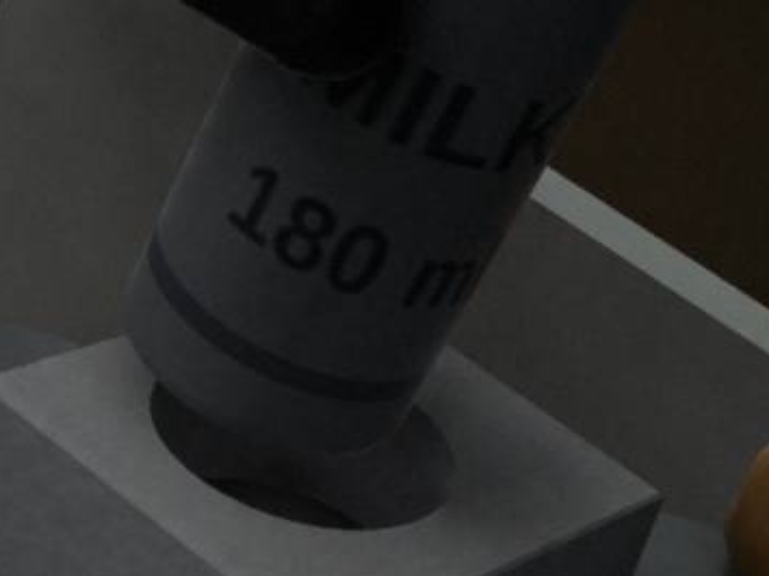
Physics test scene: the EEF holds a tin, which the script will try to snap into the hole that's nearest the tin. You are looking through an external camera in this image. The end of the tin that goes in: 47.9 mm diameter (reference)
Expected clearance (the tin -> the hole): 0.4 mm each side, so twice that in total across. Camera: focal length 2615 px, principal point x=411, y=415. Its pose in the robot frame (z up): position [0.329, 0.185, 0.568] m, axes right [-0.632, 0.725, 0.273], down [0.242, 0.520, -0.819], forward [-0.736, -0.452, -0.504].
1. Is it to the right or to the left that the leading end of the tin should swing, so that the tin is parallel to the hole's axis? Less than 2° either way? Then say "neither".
right
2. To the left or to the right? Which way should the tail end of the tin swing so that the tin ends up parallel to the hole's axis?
left
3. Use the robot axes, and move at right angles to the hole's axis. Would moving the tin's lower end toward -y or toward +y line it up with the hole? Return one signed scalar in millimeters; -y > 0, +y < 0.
-14.0
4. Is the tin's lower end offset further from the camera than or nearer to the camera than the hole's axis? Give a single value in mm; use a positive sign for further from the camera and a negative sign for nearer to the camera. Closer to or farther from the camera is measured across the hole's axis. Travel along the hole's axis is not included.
10.7
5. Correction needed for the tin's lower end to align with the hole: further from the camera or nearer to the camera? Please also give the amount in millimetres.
nearer, 10.7 mm
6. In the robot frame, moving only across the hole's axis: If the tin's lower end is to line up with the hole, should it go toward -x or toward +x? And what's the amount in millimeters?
+x, 3.2 mm
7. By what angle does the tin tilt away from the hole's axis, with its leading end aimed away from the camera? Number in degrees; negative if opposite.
1
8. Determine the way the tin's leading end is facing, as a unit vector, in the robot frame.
[0.08, -0.14, -0.99]
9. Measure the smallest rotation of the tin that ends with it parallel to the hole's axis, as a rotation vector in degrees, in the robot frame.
[8, 4, 0]
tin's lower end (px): x=262, y=359
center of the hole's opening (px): x=304, y=434
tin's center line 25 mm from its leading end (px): x=327, y=233
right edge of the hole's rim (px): x=456, y=480
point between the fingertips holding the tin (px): x=501, y=40
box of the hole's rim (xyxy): [149, 346, 455, 530]
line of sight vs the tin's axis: 59°
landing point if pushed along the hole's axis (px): x=255, y=382
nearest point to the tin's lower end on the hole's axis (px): x=312, y=411
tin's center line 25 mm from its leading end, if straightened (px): x=302, y=222
